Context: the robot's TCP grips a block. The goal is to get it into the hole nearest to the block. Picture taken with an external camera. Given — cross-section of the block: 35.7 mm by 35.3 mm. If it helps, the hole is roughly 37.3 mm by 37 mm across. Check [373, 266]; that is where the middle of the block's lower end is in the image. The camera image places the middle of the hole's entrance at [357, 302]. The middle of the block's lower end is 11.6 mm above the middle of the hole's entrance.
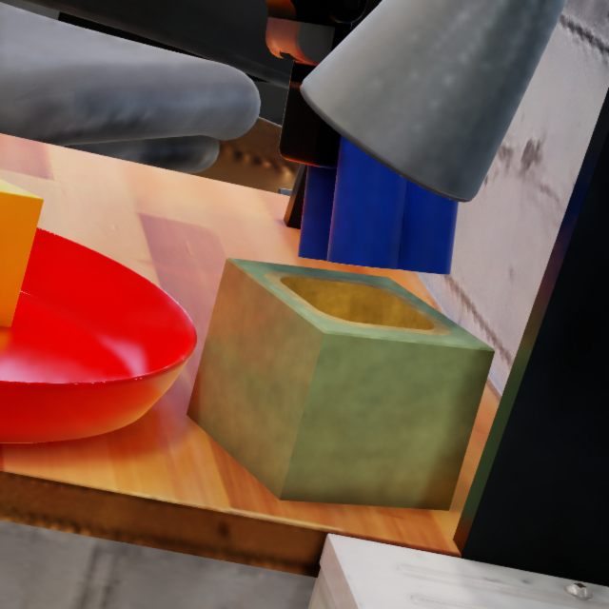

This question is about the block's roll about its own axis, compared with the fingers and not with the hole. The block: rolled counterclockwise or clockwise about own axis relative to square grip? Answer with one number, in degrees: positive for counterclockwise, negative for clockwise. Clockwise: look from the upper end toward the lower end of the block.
-9
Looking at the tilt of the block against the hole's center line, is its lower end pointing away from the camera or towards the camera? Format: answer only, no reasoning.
towards
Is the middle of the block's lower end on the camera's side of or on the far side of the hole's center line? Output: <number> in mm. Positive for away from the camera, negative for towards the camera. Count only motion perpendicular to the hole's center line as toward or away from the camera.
-1.6
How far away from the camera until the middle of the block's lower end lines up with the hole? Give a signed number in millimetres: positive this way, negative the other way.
1.6
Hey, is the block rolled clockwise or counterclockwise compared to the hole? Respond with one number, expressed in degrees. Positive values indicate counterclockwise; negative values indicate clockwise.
-4
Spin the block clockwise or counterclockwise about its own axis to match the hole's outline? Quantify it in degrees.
4 deg counterclockwise
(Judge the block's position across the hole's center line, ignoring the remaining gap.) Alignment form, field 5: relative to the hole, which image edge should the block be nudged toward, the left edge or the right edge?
Left edge
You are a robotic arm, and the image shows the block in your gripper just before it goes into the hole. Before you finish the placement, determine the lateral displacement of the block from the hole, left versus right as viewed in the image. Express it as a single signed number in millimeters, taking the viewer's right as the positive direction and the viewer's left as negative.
+1.6 mm
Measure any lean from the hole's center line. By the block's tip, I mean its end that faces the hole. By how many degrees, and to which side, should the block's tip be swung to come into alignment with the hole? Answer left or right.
9 degrees, left
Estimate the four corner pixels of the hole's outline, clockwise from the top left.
[269, 273], [381, 287], [446, 332], [331, 319]
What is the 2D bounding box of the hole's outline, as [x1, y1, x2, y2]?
[269, 273, 446, 332]
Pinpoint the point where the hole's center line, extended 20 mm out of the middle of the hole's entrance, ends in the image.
[376, 234]
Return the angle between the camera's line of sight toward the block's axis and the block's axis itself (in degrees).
89
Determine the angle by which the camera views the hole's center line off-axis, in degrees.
76
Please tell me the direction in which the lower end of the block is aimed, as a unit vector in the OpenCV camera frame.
[-0.11, 0.99, 0.04]
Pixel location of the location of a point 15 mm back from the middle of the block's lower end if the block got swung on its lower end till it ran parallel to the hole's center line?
[388, 213]
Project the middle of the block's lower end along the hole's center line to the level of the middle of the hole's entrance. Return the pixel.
[362, 305]
